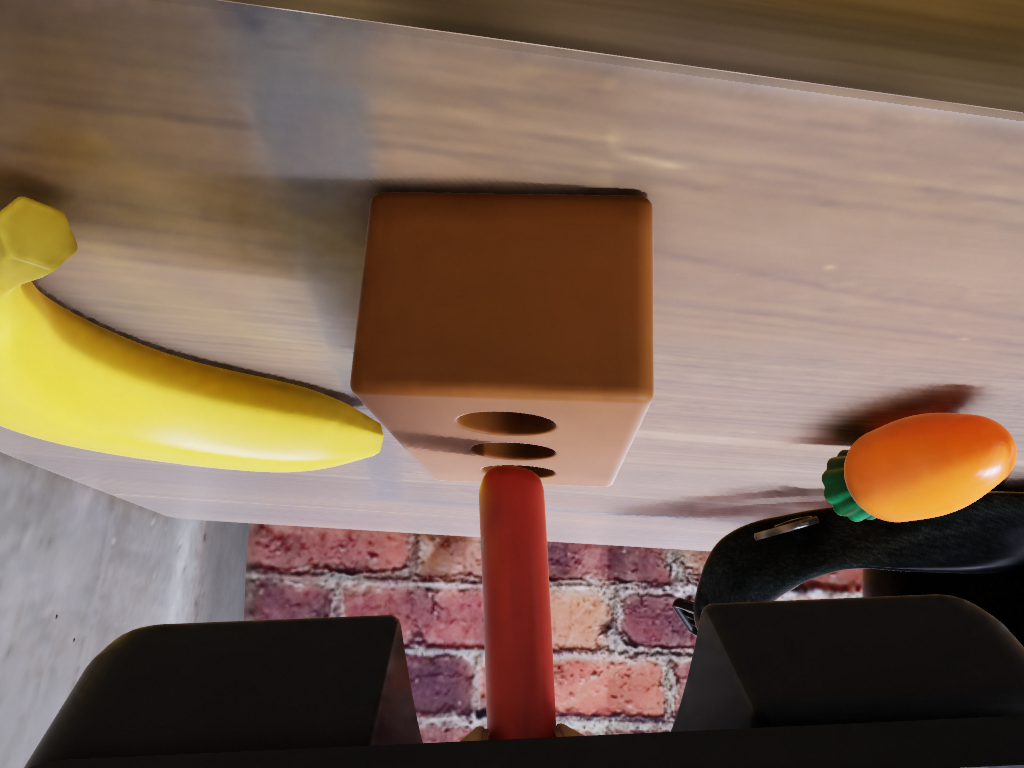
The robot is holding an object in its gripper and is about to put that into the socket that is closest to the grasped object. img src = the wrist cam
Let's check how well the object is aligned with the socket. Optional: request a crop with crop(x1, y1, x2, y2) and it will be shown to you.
crop(260, 290, 700, 730)
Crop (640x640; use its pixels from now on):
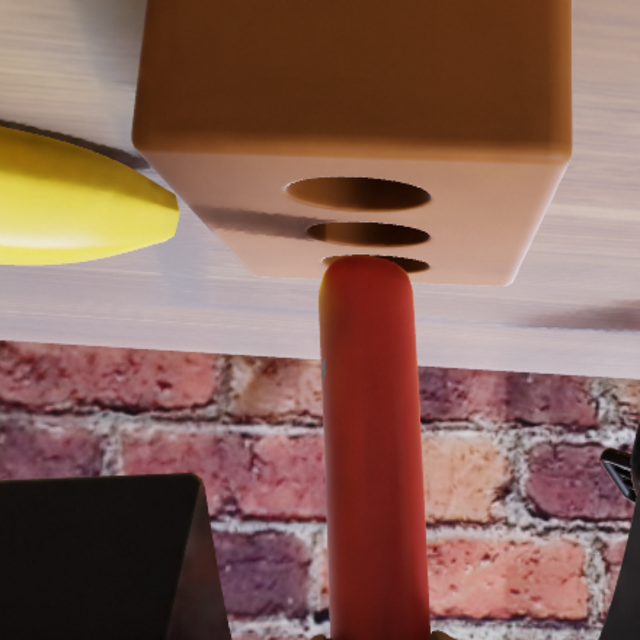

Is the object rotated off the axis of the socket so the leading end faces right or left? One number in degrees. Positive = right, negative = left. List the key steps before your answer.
Leading end at (364, 263)
30 mm back along its center line: (357, 448)
If it were straight, that would be at (354, 456)
The difference has a component of 1.8 px right
At about 6.65 px/mm, that's 1.8 / 6.65 = 0.3 mm
Its back end leans asin(0.3 / 30) = 1° that way, so its leading end points left
Final answer: -1

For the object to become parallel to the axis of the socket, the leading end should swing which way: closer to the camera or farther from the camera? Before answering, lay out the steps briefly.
If it were straight, the object would be seen about 80° from end-on
It's seen about 64° from end-on
Its back end leans 80 - 64 = 16° closer to the camera, so its leading end points farther from the camera
Final answer: Closer
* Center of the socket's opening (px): (368, 234)
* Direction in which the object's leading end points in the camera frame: [0.03, -0.84, 0.54]
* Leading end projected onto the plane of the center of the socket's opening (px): (365, 234)
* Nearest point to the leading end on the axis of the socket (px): (366, 263)
